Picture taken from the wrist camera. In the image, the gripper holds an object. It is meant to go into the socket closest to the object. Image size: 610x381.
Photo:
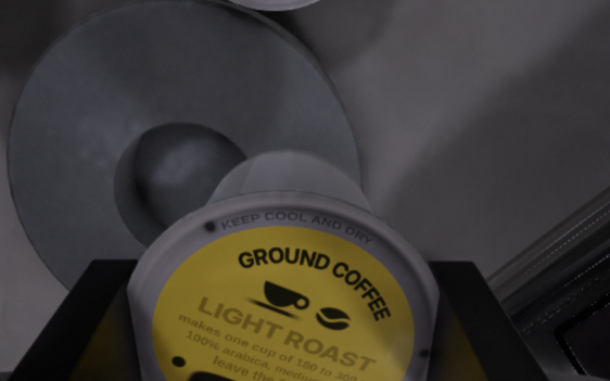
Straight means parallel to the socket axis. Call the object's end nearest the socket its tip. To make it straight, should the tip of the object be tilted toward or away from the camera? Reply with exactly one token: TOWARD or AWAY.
AWAY
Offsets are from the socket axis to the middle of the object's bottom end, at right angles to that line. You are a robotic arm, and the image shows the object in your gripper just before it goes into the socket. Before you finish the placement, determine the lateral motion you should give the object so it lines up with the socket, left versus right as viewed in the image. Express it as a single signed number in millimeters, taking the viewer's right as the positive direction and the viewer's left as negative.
-26.4 mm
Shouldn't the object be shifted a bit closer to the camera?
No
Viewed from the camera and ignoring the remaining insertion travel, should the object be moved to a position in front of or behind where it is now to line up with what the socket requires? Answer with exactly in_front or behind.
behind
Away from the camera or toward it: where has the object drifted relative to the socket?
Toward it
